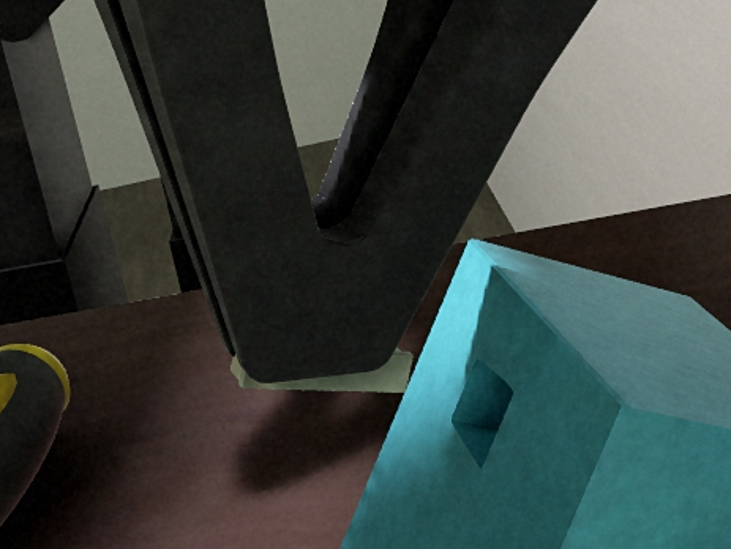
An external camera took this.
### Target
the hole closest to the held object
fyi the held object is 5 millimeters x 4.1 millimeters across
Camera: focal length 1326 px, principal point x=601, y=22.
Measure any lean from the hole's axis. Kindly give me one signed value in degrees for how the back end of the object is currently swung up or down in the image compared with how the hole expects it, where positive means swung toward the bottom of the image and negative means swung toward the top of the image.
+8°
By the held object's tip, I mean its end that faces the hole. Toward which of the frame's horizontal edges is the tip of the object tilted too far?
Toward the top edge
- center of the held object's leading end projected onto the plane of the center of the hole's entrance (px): x=470, y=380
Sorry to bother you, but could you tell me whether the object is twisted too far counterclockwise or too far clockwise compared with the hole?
Counterclockwise
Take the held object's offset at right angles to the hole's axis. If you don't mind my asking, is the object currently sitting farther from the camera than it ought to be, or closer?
farther
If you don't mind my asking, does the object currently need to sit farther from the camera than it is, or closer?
closer
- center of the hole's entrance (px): x=480, y=407
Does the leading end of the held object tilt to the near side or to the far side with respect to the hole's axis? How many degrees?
far side, 1 degree
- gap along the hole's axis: 9 mm
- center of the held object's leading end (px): x=400, y=366
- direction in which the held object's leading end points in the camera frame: [0.82, 0.18, 0.54]
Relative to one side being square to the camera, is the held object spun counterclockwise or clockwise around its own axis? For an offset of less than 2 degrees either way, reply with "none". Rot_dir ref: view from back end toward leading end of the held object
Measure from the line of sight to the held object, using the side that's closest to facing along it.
clockwise
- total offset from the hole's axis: 4 mm
